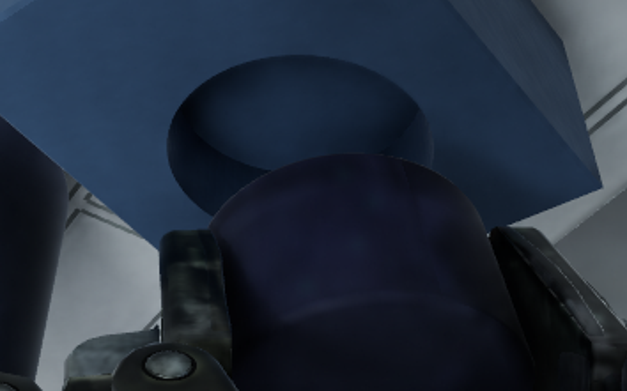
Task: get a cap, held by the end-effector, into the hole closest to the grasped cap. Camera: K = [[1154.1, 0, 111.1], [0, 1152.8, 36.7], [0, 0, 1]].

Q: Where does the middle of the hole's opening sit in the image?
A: [297, 154]
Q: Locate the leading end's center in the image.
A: [339, 258]
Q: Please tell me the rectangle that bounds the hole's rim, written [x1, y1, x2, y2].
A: [166, 55, 433, 240]
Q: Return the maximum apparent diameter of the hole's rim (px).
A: 267 px
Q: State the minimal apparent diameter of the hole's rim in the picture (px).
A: 185 px
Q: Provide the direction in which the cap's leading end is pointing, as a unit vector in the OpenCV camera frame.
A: [0.01, -0.56, 0.83]
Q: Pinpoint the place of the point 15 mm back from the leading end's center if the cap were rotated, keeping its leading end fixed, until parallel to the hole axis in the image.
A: [342, 343]
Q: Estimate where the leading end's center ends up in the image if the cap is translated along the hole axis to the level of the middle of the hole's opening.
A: [334, 150]
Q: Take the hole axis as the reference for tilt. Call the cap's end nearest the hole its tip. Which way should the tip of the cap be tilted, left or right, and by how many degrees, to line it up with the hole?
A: Right, 7 degrees
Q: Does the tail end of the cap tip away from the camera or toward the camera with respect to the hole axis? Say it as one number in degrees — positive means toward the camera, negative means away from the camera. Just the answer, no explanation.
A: 5
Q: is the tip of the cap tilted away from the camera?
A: yes
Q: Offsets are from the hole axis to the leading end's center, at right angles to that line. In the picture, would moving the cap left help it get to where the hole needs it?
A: Yes
